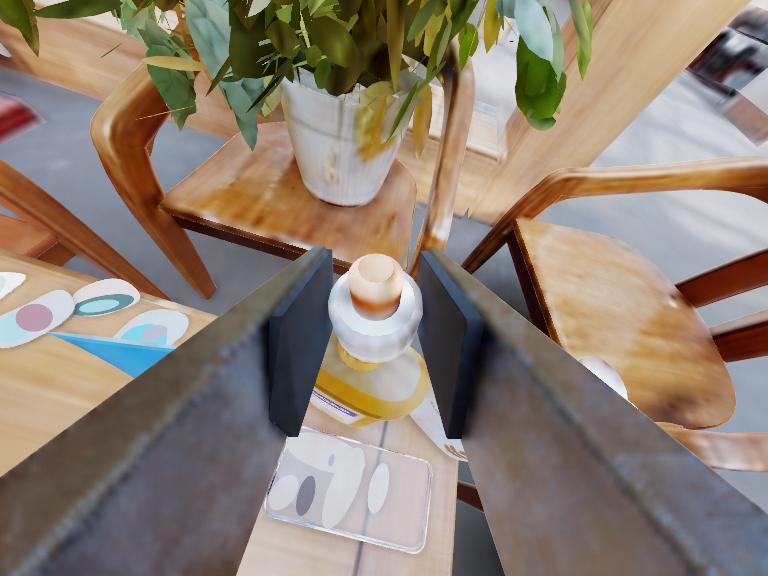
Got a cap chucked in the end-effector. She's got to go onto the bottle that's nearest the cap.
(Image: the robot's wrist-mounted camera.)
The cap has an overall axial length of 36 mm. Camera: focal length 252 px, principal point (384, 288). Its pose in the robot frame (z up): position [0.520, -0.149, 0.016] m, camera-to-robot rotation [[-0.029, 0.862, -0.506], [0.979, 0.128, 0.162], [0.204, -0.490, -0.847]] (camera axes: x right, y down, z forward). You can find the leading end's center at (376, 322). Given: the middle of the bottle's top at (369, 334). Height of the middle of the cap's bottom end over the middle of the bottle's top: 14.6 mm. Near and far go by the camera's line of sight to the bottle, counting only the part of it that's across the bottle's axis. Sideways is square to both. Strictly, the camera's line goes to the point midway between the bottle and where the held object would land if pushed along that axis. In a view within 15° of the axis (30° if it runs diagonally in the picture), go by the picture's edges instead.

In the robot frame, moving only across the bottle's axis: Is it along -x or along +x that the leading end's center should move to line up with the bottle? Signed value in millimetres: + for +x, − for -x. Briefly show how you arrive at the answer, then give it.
Move right ≈ -0.5 mm, along [0.35, 0.94, 0.00]
Move to the far side ≈ 0.1 mm, along [-0.94, 0.35, 0.00]
x: -0.5 × 0.35 + 0.1 × -0.94 = -0.3 mm
So: -0.3
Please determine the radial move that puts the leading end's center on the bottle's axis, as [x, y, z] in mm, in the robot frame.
[-0.3, -0.5, 0.0]
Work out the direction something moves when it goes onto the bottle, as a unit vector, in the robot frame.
[0.00, 0.00, -1.00]
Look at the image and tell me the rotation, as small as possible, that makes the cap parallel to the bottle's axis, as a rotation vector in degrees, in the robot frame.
[-10, 1, 0]
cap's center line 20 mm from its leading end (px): (376, 297)
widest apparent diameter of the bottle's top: 58 px
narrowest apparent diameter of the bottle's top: 54 px
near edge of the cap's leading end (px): (359, 360)
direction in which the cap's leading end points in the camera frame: [-0.03, 0.51, 0.86]
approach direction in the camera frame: [-0.20, 0.49, 0.85]
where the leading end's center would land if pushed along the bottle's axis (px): (370, 335)
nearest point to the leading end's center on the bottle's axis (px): (374, 321)
